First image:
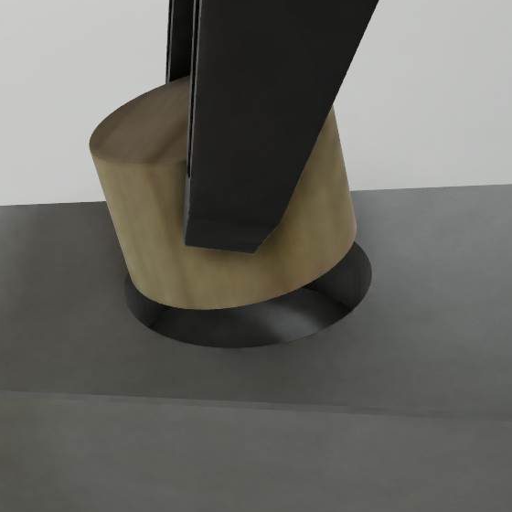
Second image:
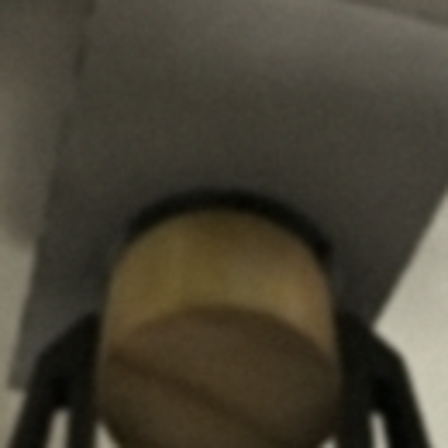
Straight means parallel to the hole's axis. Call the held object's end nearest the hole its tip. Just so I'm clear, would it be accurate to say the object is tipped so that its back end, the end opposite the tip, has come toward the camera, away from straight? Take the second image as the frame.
Yes
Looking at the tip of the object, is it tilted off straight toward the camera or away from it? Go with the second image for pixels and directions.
Away
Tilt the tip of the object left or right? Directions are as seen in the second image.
Right
